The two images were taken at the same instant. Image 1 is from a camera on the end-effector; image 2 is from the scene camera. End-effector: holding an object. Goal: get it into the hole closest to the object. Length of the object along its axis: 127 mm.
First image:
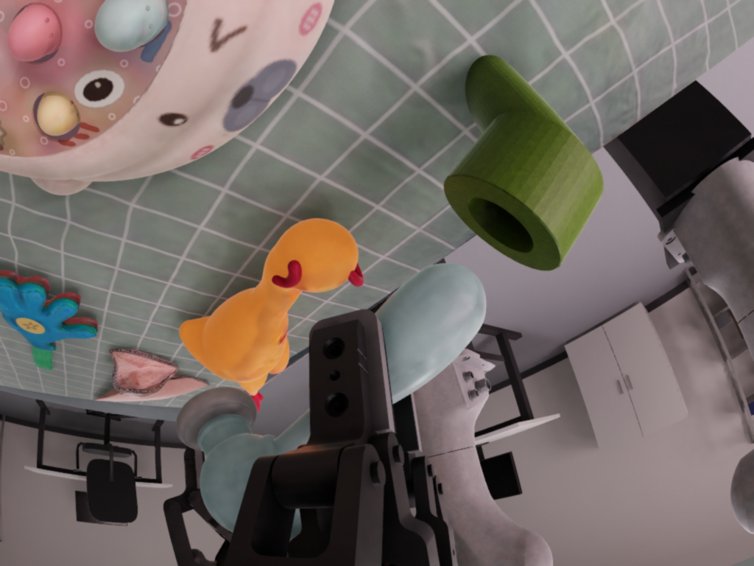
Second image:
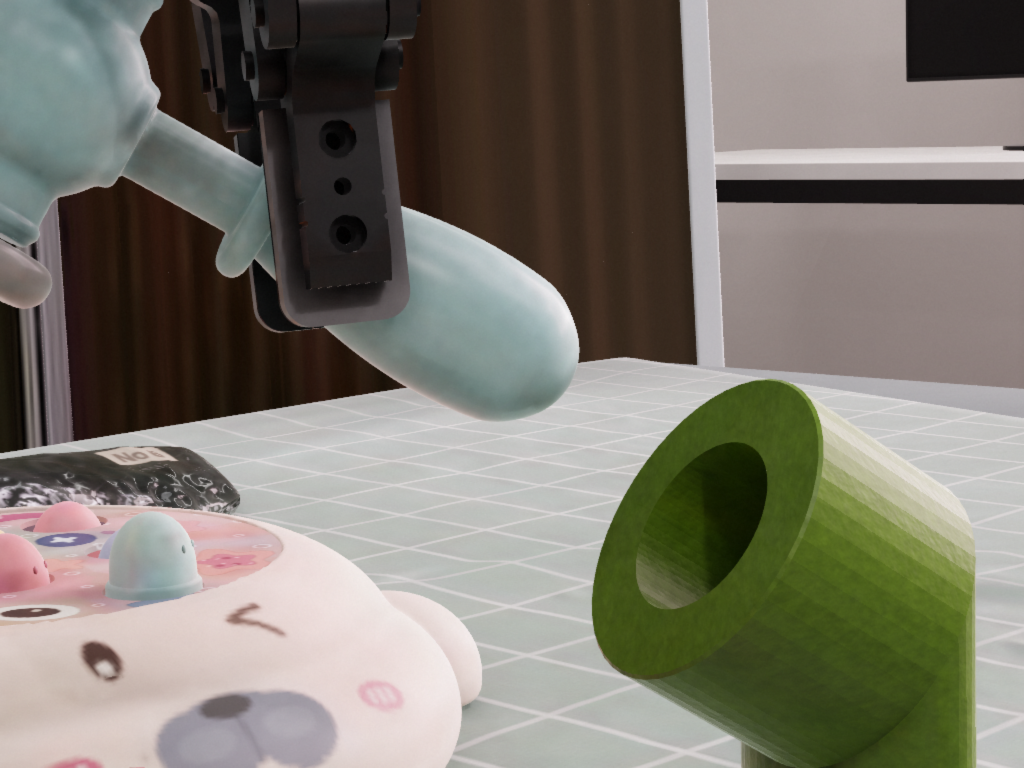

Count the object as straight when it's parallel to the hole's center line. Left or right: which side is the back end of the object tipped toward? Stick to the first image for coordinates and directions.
Left
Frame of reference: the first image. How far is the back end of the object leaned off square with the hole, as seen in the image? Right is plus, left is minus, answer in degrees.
-7°
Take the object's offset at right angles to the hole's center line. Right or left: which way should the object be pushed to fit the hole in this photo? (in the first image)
It should be pushed to the left.
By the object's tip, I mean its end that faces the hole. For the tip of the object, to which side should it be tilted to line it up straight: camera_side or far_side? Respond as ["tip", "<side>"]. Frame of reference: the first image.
["tip", "camera_side"]
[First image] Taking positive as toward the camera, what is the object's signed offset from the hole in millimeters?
+20 mm
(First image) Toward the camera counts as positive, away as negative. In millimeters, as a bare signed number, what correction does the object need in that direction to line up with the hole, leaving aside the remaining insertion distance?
-20
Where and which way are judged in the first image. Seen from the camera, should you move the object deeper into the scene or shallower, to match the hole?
Deeper
